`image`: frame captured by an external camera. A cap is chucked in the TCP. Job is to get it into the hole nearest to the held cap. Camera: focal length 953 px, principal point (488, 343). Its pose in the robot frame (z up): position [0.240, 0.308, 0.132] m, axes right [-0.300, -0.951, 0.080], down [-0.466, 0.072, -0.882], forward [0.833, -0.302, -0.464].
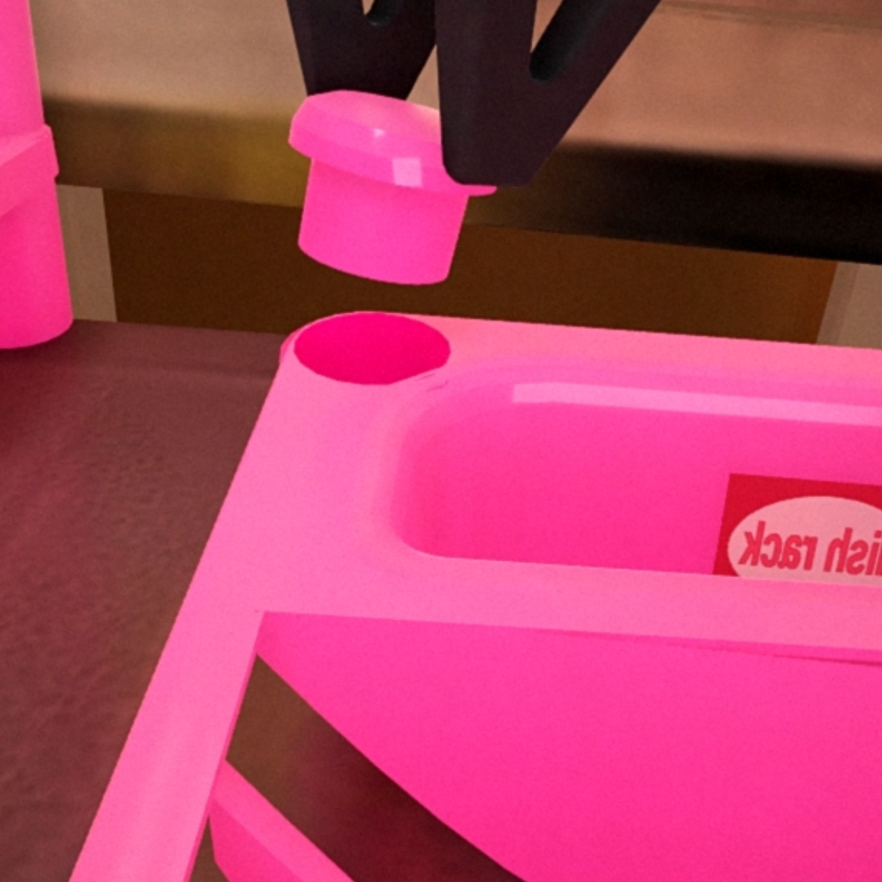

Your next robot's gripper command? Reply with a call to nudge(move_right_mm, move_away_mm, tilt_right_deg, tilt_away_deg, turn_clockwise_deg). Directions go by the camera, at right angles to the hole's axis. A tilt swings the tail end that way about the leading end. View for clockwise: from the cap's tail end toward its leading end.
nudge(0.2, 0.0, -10, -7, 0)
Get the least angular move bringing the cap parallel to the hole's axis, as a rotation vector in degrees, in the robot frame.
[-11, -5, 0]
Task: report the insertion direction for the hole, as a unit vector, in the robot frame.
[0.00, 0.00, -1.00]
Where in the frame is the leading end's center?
(374, 256)
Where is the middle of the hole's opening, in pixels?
(373, 347)
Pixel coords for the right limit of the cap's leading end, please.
(447, 272)
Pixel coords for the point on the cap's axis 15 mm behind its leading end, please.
(395, 156)
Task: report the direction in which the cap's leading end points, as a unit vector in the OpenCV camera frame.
[-0.24, 0.91, 0.33]
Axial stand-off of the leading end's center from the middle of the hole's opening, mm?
15.0 mm
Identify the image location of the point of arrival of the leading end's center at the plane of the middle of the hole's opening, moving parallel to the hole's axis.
(371, 347)
